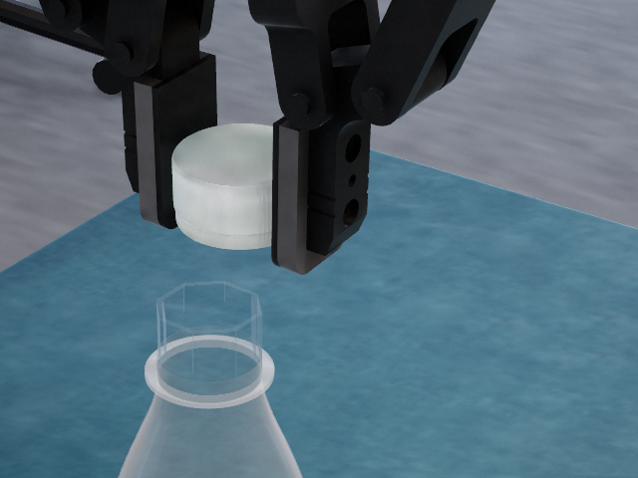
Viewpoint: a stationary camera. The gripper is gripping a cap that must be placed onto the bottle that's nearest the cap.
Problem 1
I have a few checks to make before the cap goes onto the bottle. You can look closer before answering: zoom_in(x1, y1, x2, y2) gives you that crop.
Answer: zoom_in(130, 170, 390, 430)
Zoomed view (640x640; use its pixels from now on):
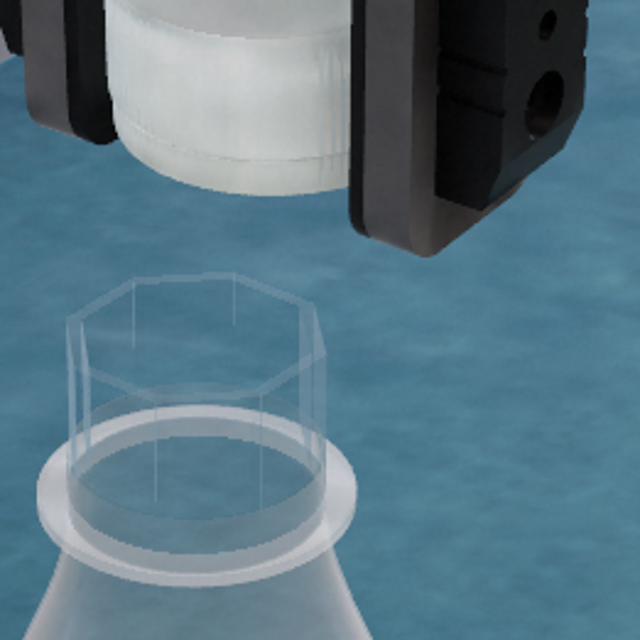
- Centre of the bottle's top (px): (195, 336)
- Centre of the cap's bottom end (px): (277, 114)
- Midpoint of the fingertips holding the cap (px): (281, 94)
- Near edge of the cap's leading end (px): (279, 197)
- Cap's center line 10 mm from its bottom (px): (275, 20)
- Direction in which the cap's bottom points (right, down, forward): [0.00, 0.86, 0.50]
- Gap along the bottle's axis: 24 mm
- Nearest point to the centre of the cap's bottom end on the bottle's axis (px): (193, 114)

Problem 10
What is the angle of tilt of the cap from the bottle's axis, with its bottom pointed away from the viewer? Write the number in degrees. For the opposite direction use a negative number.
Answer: +2

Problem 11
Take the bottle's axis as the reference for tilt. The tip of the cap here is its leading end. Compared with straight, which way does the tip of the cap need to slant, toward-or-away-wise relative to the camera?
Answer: Toward the camera

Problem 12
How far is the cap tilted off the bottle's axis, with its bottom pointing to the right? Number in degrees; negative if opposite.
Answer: +1
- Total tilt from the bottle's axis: 2°
